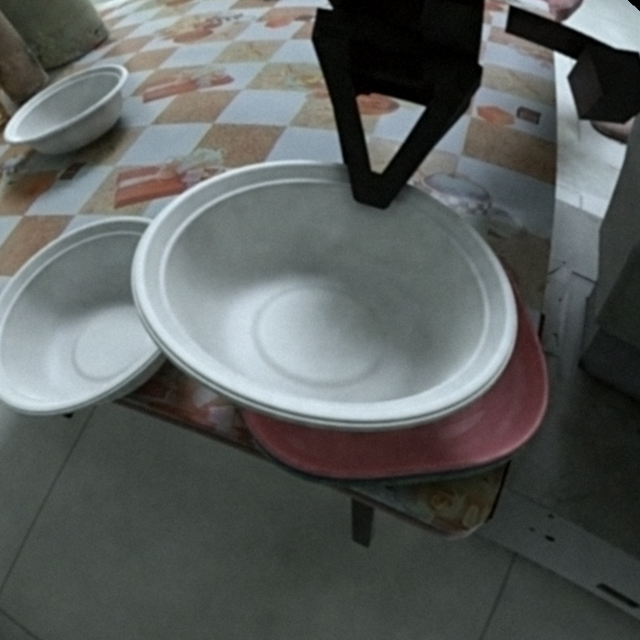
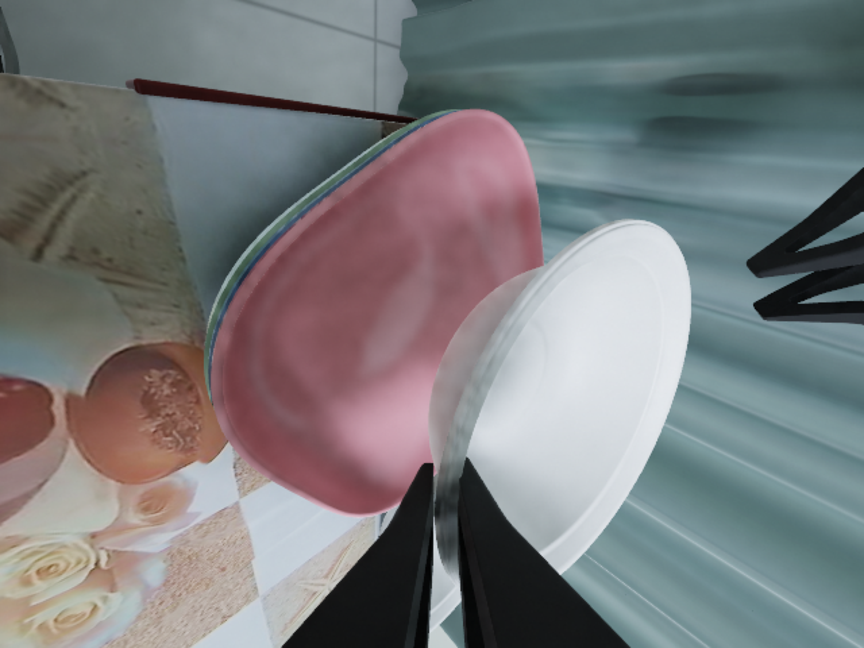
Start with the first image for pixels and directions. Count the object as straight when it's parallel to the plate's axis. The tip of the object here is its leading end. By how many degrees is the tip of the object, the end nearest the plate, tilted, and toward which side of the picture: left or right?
11° to the left
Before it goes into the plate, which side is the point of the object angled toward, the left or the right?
It's angled toward the left.
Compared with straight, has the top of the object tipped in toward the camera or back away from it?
It has tipped 5 degrees back away from the camera.
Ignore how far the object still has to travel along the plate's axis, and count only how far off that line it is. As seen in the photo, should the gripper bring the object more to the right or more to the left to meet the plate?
It should bring it more to the right.
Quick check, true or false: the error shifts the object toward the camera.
True
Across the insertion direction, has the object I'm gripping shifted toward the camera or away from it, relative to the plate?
It has shifted toward the camera.
